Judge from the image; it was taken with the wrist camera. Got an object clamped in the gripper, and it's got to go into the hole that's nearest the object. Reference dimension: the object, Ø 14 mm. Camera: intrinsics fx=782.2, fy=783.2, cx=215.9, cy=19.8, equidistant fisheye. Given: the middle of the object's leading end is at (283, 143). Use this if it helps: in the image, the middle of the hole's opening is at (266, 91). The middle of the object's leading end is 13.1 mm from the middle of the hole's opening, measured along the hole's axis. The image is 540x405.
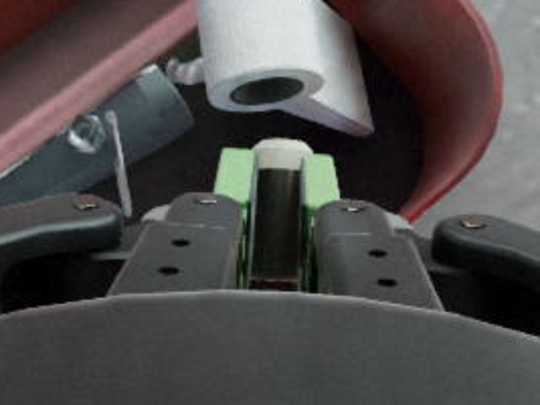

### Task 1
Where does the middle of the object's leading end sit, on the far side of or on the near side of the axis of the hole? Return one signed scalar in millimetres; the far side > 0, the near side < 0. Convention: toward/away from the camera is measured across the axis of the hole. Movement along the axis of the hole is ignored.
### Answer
-1.8
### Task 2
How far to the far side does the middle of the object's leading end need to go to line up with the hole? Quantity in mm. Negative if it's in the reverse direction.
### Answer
1.8
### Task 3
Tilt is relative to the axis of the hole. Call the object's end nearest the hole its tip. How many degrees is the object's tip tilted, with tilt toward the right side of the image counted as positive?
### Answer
12°
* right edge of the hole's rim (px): (299, 86)
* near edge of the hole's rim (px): (264, 80)
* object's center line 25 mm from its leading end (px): (276, 258)
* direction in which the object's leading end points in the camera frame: [0.07, -0.94, 0.33]
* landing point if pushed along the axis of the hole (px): (273, 87)
